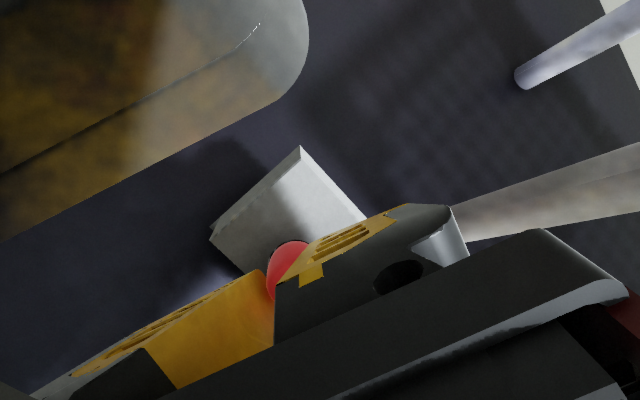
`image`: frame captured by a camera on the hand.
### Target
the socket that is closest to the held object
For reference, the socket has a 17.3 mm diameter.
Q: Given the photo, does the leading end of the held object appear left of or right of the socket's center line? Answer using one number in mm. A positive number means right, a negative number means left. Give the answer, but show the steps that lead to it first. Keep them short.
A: Leading end at (296, 266), socket at (295, 265)
Gap along the axis ≈ 10.1 mm
Pushed straight in, it lands at (296, 252)
Its miss has a component of 1.2 px right
Scale that way ≈ 3.08 px/mm
Offset = 1.2 / 3.08 = 0.4 mm
Answer: +0.4

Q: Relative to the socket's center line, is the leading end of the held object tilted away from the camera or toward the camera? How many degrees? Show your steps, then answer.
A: If it were straight, the held object would be seen about 25° from end-on
It's seen about 22° from end-on
Its tail end leans 25 - 22 = 3° toward the camera, so its leading end points away from the camera
Answer: Away, 3°

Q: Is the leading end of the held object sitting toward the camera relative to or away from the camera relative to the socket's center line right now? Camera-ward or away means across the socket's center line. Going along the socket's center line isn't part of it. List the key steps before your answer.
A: Leading end at (296, 266), socket at (295, 265)
Gap along the axis ≈ 10.1 mm
Pushed straight in, it lands at (296, 252)
Its miss has a component of 12.6 px toward the camera
Scale that way ≈ 2.83 px/mm
Offset = 12.6 / 2.83 = 4.5 mm
Answer: Toward
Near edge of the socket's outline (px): (294, 239)
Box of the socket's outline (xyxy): [267, 239, 322, 289]
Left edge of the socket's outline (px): (267, 265)
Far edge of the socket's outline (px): (295, 289)
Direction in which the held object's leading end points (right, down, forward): [-0.01, -0.23, 0.97]
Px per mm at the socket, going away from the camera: 2.8
